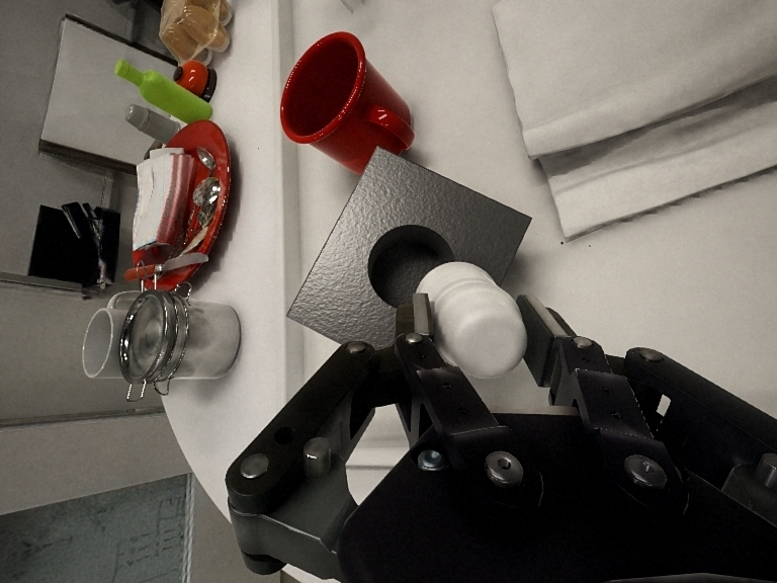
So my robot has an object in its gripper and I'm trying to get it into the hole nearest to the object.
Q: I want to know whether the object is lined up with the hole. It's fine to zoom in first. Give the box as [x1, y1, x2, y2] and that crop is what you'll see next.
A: [320, 170, 580, 430]
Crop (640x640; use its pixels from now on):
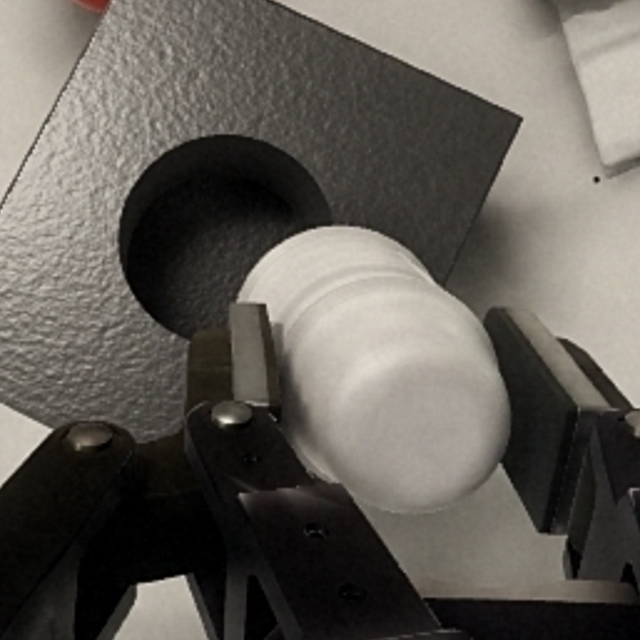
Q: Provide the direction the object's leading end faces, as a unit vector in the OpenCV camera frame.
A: [0.02, -0.17, 0.99]
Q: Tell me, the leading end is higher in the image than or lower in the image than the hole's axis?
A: lower
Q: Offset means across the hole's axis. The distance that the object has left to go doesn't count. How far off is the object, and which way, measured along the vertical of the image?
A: 22.1 mm toward the bottom
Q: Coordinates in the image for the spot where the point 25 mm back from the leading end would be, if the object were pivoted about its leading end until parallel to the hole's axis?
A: (358, 316)
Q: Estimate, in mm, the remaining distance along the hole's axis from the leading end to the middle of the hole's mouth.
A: Hard to tell when looking along the axis: roughly 0 to 20 mm. A look from the side would help.
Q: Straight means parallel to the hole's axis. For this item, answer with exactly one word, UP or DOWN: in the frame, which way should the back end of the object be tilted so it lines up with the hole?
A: UP
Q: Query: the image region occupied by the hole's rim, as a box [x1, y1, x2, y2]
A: [118, 134, 334, 347]
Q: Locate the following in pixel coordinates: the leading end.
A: (336, 330)
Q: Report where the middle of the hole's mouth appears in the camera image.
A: (226, 239)
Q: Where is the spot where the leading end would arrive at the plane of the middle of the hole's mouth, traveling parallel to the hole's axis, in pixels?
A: (329, 334)
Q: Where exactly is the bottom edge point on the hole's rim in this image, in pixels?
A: (227, 347)
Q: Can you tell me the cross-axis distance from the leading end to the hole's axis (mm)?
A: 32.2
